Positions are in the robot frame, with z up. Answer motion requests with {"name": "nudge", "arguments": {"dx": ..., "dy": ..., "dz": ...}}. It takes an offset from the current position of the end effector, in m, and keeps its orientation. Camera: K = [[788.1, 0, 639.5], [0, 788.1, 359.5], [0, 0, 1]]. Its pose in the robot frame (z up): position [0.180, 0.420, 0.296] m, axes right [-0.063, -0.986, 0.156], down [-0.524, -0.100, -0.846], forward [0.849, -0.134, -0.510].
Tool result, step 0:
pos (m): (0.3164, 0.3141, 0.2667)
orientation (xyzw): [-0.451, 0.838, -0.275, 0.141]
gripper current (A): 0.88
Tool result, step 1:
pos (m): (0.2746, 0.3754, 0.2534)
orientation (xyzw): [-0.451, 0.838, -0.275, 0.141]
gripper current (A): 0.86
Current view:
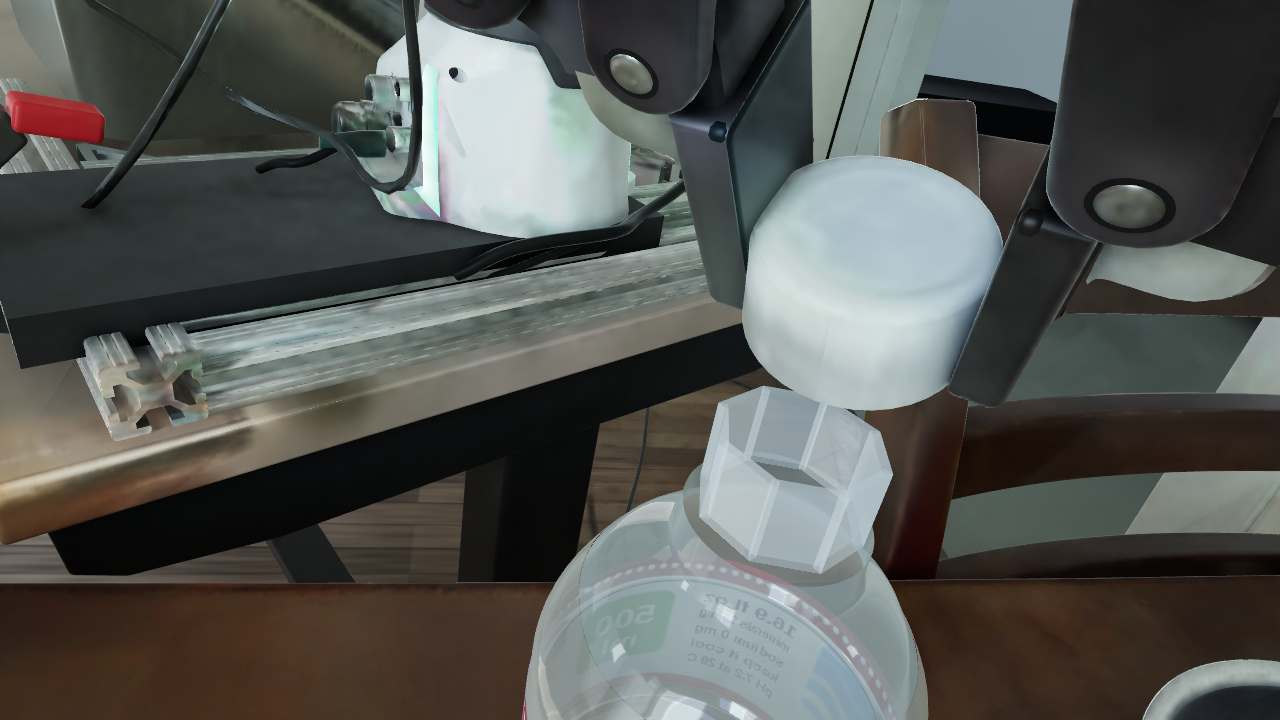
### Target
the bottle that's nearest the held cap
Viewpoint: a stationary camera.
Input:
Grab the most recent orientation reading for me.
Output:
[-0.451, 0.838, -0.275, 0.141]
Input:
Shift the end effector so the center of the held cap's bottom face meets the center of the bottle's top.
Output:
{"name": "nudge", "arguments": {"dx": -0.0079, "dy": 0.0052, "dz": -0.0142}}
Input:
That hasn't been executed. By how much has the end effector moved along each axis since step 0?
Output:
(-0.0418, 0.0613, -0.0133)
